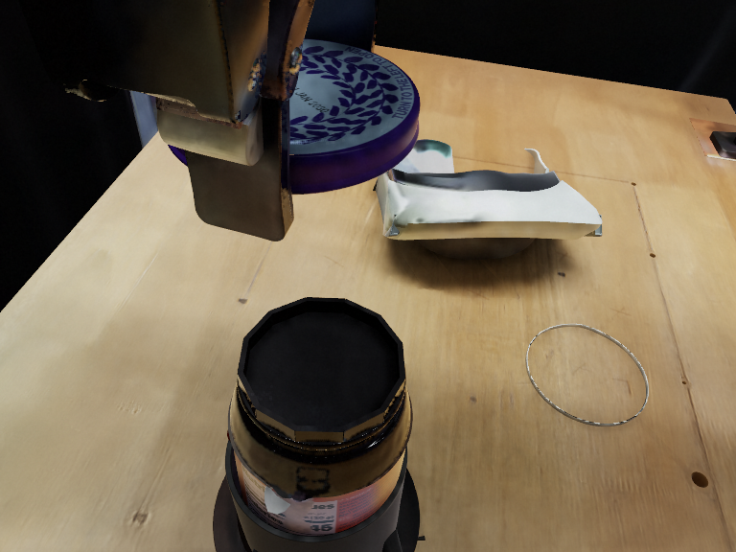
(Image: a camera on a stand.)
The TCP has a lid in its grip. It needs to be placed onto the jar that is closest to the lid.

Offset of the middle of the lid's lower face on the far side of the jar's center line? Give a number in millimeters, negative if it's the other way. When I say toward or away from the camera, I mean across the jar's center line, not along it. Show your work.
Leading end at (294, 121), jar at (322, 357)
Gap along the axis ≈ 84.6 mm
Pushed straight on, it lands at (298, 325)
Its miss has a component of 32.3 px away from the camera
Scale that way ≈ 2.18 px/mm
Offset = 32.3 / 2.18 = 14.8 mm
Answer: 14.8

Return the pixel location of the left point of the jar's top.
(237, 358)

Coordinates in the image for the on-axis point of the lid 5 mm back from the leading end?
(293, 103)

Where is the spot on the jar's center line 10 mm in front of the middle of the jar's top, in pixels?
(323, 339)

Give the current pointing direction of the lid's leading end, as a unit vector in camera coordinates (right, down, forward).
[-0.05, 0.71, 0.70]

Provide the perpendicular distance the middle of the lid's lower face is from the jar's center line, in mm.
17.2 mm
